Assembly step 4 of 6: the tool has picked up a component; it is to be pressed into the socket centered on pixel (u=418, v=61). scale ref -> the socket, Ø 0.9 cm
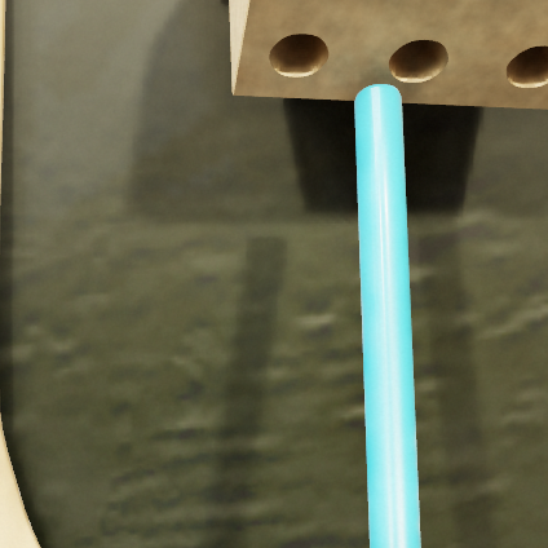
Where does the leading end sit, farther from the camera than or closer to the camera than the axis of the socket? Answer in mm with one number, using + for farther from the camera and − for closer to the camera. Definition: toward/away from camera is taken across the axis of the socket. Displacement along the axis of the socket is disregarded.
3.1

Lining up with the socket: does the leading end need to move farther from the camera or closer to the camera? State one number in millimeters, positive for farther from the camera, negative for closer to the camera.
-3.1

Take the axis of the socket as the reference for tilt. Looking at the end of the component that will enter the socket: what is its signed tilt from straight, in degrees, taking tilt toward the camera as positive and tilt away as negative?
5.8°

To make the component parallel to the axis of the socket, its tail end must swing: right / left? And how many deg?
right, 1.9°

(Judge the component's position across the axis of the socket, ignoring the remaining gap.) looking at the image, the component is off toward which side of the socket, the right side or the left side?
the left side

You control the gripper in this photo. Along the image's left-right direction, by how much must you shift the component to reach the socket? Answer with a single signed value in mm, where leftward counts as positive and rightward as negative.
-6.5 mm
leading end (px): (377, 94)
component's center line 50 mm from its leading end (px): (389, 399)
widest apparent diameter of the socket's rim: 60 px
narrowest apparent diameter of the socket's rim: 41 px
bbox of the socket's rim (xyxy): [388, 39, 448, 82]
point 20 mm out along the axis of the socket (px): (428, 173)
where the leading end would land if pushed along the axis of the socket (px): (376, 82)
